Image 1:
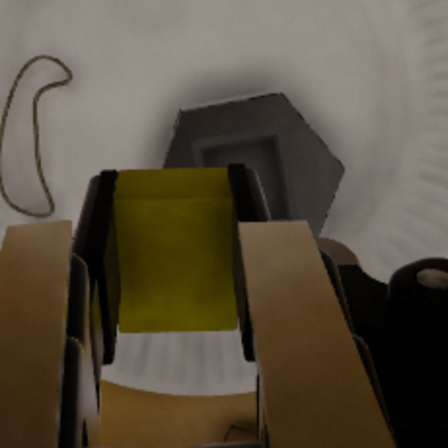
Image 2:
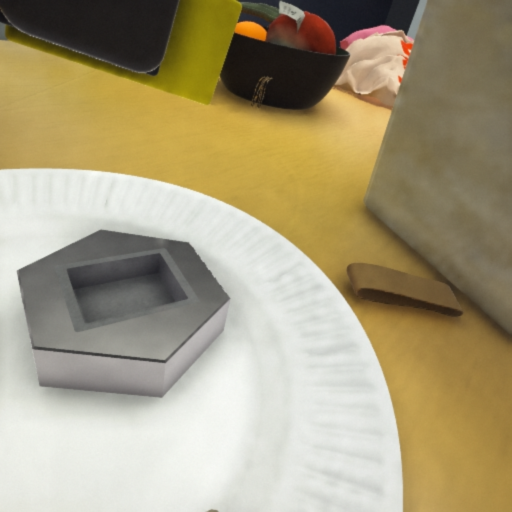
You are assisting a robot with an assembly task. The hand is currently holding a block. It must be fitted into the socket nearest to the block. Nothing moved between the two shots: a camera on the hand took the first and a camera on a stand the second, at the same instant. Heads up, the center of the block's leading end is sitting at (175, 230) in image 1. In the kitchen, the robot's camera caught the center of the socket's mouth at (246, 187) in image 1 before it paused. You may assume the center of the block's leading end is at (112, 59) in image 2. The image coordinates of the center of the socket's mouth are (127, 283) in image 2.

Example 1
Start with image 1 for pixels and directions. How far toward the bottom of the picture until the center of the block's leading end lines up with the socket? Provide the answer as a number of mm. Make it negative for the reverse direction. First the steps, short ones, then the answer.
Leading end at (175, 230), socket at (246, 187)
Gap along the axis ≈ 78.7 mm
Pushed straight in, it lands at (173, 170)
Its miss has a component of 16.5 px toward the top of the picture
Scale that way ≈ 2.66 px/mm
Offset = 16.5 / 2.66 = 6.2 mm
Answer: 6.2
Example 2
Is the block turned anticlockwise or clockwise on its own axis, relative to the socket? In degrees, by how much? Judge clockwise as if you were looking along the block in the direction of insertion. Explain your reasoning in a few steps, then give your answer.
Across its leading end, its midline runs from (120, 231) to (230, 228)
Matched to the socket, that would run from (122, 239) to (229, 220)
So it's rolled about 9° clockwise
Answer: 9° clockwise
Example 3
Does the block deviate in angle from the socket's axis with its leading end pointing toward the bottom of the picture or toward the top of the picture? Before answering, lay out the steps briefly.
Leading end at (175, 230)
10 mm back along its center line: (176, 251)
If it were straight, that would be at (176, 242)
The difference has a component of 9.2 px toward the bottom of the picture
At about 4.38 px/mm, that's 9.2 / 4.38 = 2.1 mm
Its tail end leans asin(2.1 / 10) = 12° that way, so its leading end points toward the top of the picture
Answer: up
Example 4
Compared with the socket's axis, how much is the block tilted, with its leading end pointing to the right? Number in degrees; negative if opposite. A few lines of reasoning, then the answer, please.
Leading end at (175, 230)
10 mm back along its center line: (176, 251)
If it were straight, that would be at (176, 242)
The difference has a component of 0.0 px to the left
At about 4.52 px/mm, that's 0.0 / 4.52 = 0.0 mm
Its tail end leans asin(0.0 / 10) = 0° that way
Answer: 0
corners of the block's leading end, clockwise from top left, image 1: (117, 168), (231, 166), (230, 287), (124, 289)
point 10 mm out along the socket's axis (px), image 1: (250, 193)
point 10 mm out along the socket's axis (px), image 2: (127, 261)
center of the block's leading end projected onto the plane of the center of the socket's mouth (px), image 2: (115, 343)
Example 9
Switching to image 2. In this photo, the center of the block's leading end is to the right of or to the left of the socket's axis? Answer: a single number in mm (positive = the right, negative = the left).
-3.6
